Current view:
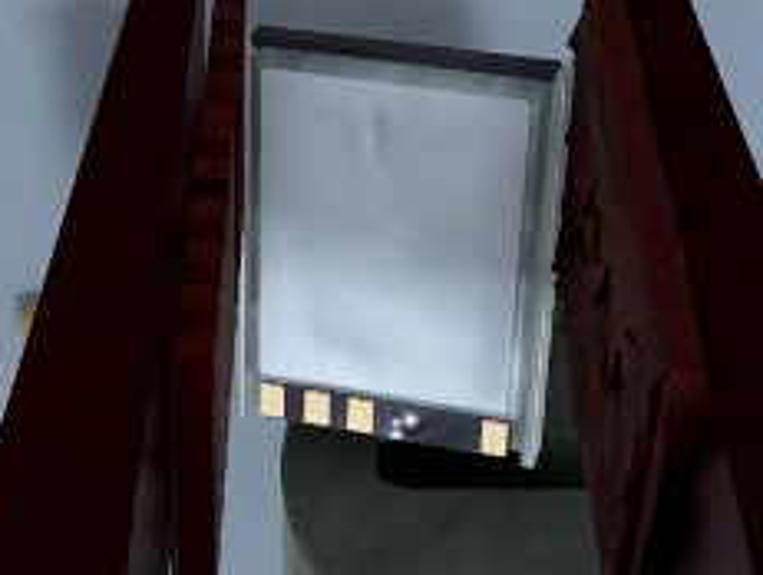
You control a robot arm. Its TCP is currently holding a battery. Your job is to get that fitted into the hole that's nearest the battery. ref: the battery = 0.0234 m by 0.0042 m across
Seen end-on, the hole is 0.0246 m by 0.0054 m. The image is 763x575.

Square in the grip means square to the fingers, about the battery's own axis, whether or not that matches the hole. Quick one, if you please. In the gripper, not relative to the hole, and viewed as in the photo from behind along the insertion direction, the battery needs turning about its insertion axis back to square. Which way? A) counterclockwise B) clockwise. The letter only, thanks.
A

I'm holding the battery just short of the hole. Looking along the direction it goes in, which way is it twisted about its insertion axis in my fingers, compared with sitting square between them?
Clockwise

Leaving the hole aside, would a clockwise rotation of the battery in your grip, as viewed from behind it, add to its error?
Yes

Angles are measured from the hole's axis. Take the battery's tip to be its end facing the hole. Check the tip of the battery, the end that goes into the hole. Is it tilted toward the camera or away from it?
Toward the camera

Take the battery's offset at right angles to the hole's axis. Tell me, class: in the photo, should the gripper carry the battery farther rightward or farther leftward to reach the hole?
It should carry it farther rightward.

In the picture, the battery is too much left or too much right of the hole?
Too much left

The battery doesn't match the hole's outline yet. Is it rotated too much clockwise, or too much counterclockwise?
It's rotated too much clockwise.

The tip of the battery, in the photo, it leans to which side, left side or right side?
right

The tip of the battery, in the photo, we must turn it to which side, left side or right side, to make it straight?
left

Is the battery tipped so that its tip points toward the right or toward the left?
Its tip points toward the right.

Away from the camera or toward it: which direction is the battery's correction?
Away from the camera.

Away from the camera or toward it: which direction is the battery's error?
Toward the camera.
